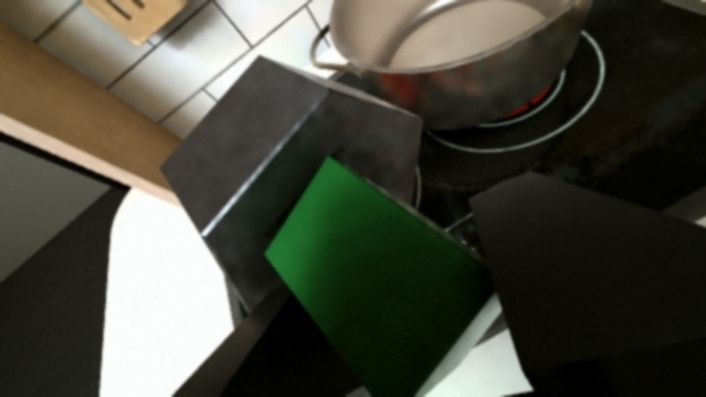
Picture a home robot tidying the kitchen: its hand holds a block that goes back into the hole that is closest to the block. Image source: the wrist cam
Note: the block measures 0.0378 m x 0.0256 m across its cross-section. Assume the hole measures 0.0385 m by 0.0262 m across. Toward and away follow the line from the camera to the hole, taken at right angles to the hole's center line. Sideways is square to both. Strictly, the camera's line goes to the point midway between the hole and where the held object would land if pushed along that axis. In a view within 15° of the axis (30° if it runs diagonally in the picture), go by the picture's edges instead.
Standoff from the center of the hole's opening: 0.25 cm
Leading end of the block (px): [344, 221]
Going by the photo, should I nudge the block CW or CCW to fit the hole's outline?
Nudge it 11° CW.
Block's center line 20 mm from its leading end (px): [400, 271]
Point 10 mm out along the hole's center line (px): [366, 240]
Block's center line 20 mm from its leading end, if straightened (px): [401, 270]
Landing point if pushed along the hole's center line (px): [338, 216]
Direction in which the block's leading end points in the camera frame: [-0.64, -0.51, 0.58]
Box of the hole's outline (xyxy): [263, 143, 393, 270]
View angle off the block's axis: 56°
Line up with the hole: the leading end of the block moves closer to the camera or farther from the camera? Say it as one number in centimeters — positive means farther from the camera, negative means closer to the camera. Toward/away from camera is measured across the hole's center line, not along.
0.19
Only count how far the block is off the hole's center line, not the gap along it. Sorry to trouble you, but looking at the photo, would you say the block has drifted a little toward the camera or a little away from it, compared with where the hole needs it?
toward
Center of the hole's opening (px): [341, 219]
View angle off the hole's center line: 56°
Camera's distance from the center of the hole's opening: 8.0 cm
